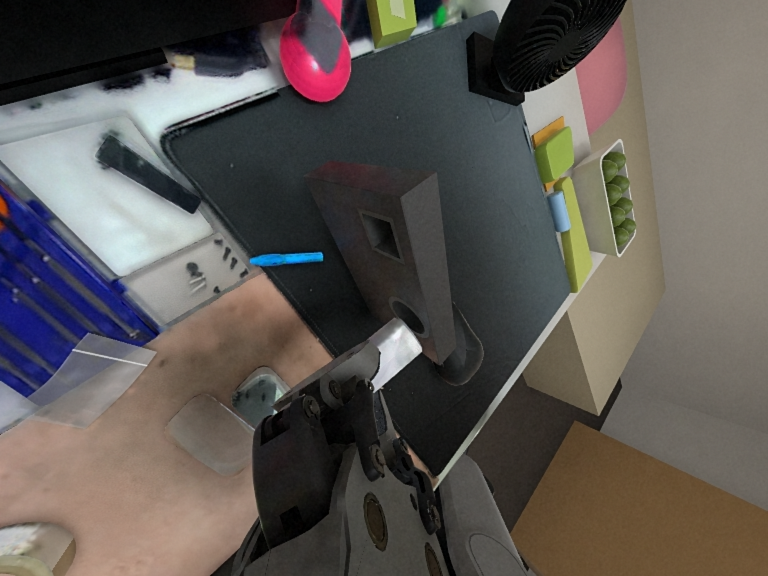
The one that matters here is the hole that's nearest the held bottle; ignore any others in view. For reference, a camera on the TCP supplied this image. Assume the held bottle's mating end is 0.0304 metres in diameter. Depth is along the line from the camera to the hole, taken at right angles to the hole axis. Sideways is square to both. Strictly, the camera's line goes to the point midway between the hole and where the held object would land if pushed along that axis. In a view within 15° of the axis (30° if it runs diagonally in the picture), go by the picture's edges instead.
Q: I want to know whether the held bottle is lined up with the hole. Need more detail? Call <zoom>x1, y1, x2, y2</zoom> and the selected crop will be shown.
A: <zoom>350, 270, 450, 370</zoom>
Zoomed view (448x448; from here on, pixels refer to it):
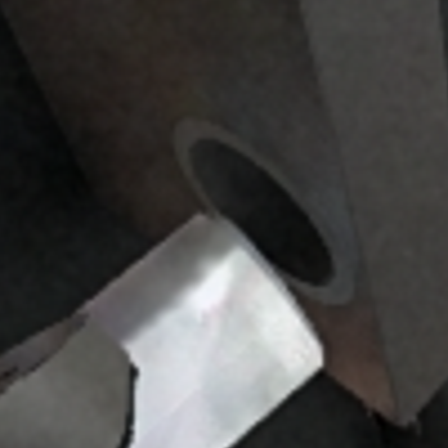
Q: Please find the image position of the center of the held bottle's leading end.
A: (268, 278)
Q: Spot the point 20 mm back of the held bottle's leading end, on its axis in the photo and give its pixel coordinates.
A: (171, 358)
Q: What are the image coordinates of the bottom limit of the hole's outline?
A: (330, 285)
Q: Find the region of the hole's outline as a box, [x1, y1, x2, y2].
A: [188, 136, 335, 286]
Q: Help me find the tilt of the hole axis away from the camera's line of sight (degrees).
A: 71 degrees
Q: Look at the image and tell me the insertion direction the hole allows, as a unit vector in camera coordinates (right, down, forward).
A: [0.71, -0.62, 0.34]
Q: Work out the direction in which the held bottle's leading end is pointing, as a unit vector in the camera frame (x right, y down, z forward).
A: [0.78, -0.60, 0.18]
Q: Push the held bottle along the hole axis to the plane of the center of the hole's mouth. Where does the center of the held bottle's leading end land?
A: (295, 250)
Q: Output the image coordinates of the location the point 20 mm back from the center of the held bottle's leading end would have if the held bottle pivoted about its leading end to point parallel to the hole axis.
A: (181, 366)
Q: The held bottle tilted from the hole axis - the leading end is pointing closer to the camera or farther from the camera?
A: Closer
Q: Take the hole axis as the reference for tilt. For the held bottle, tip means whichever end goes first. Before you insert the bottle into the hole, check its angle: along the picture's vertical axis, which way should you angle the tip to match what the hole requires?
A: Up
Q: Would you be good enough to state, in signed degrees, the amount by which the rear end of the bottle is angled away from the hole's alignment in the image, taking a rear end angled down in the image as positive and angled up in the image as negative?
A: -5°
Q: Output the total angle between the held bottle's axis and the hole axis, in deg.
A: 10 degrees
